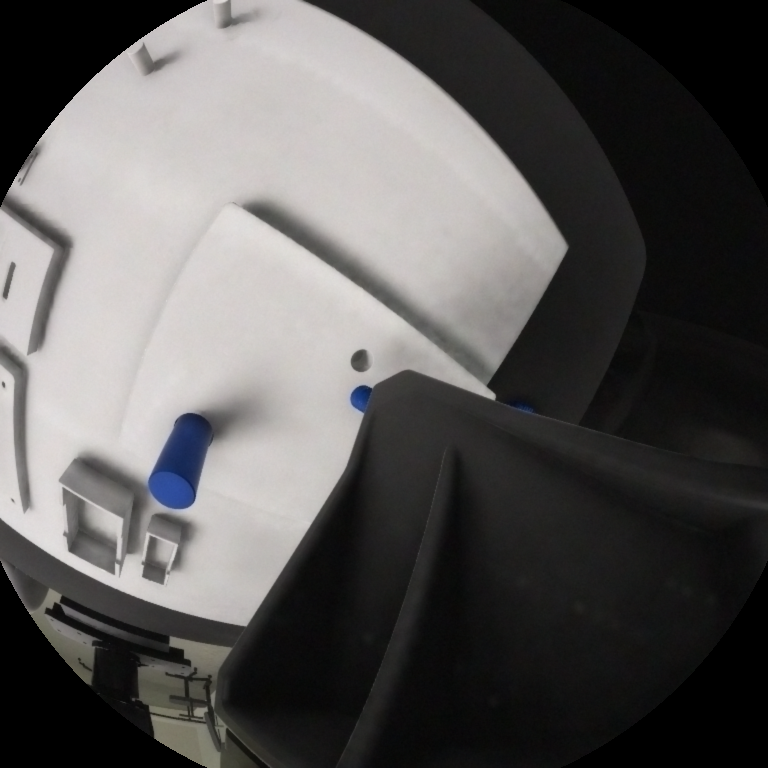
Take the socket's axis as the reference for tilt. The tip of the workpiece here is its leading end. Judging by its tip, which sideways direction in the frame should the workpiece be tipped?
Right
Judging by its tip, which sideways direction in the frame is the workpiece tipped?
Left
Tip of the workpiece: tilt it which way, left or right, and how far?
13° to the right
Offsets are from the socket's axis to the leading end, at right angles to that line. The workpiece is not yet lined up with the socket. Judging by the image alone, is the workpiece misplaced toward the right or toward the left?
Toward the left
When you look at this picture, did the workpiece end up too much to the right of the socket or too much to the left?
left
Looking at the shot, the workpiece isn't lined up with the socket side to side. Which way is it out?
Left
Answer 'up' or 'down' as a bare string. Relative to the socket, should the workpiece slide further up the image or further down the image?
up
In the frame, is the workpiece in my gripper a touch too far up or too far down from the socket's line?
down
